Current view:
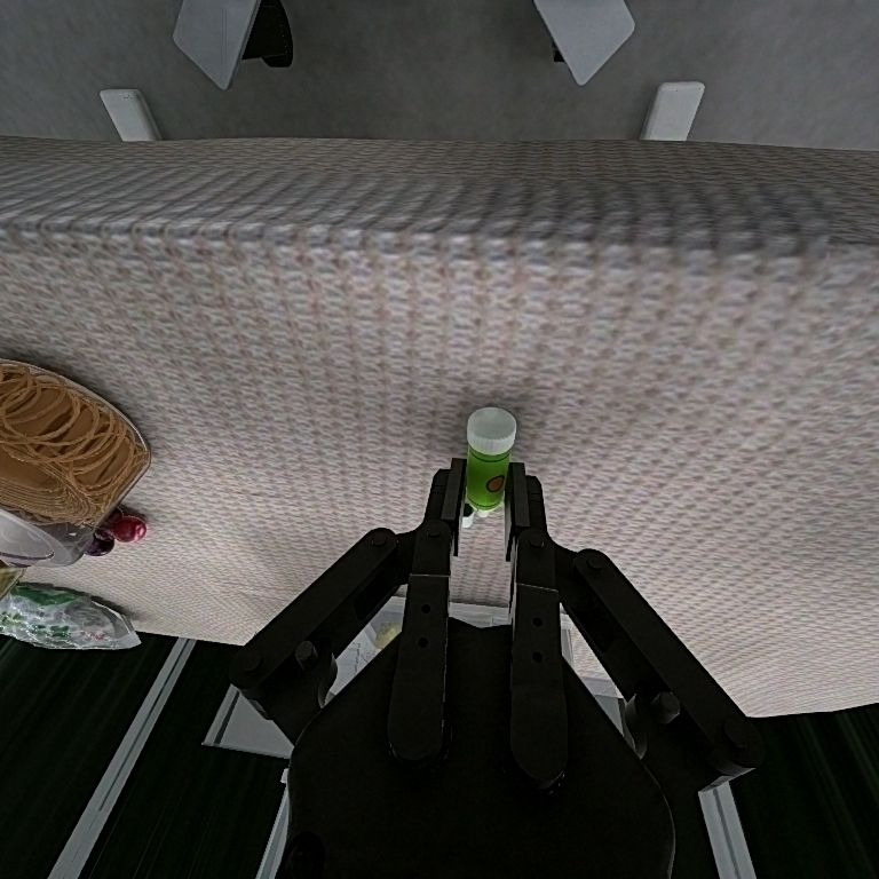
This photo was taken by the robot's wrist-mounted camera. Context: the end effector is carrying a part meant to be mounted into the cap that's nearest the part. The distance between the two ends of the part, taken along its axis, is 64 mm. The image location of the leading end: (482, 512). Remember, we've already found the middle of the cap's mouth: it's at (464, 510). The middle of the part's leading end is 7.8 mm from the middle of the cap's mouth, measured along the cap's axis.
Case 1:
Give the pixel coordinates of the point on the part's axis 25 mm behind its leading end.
(485, 482)
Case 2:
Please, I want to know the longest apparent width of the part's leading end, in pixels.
13
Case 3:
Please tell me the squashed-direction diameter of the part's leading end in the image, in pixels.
11
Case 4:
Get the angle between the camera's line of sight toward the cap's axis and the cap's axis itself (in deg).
32.0
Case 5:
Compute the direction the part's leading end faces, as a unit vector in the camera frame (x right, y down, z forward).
[0.03, 0.68, 0.73]
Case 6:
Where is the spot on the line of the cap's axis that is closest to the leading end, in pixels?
(465, 502)
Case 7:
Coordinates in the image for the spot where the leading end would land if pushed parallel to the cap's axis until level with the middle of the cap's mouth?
(481, 520)
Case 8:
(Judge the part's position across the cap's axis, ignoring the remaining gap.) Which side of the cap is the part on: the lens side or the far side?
the lens side
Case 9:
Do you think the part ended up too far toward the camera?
Yes
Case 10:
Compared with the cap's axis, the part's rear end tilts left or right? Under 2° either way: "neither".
neither
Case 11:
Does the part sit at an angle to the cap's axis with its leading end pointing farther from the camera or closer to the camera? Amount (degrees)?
0.4° closer
